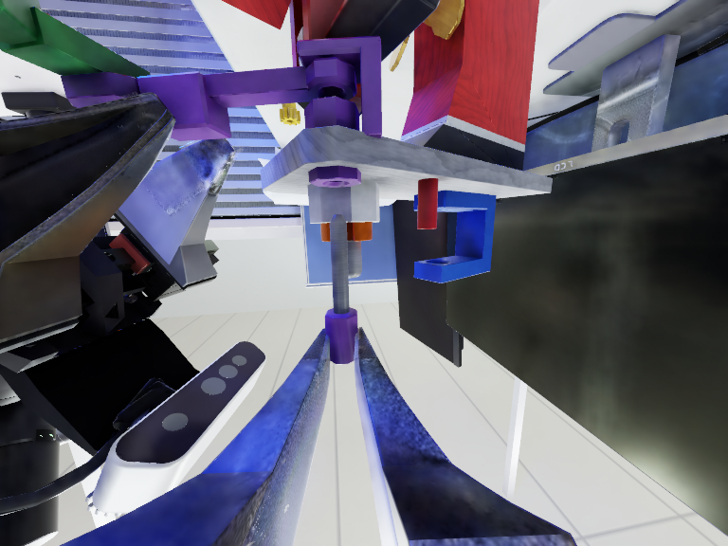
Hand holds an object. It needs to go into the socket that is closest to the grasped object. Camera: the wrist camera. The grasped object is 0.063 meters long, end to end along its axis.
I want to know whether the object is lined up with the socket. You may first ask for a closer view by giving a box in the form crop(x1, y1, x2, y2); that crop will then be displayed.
crop(250, 160, 410, 320)
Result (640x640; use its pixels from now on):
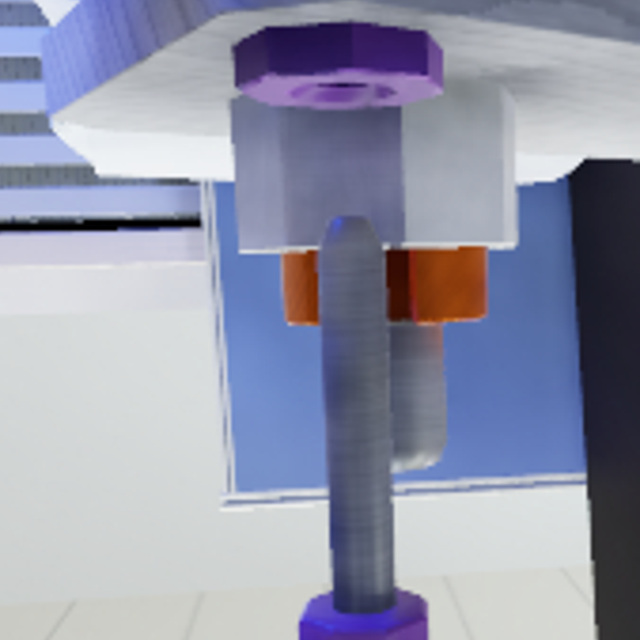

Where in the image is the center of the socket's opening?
(341, 92)

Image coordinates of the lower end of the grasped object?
(349, 216)

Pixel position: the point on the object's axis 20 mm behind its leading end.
(357, 411)

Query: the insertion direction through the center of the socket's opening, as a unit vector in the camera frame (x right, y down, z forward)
[-0.03, -0.98, -0.20]

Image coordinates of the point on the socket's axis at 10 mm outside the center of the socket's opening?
(347, 203)

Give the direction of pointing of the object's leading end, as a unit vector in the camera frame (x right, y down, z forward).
[-0.02, -0.98, -0.19]

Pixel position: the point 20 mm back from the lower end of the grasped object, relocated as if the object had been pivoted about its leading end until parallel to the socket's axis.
(359, 411)

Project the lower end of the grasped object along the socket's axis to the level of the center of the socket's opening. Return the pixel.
(344, 102)

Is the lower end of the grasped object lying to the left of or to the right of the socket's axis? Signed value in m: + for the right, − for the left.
0.0002

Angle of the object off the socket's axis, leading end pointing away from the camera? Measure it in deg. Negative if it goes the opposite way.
0

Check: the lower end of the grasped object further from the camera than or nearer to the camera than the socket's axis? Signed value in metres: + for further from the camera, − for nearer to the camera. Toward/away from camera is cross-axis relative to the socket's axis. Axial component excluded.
0.0055

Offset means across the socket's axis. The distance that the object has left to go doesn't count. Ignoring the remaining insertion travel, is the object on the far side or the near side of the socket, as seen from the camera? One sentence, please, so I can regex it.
It is on the far side.
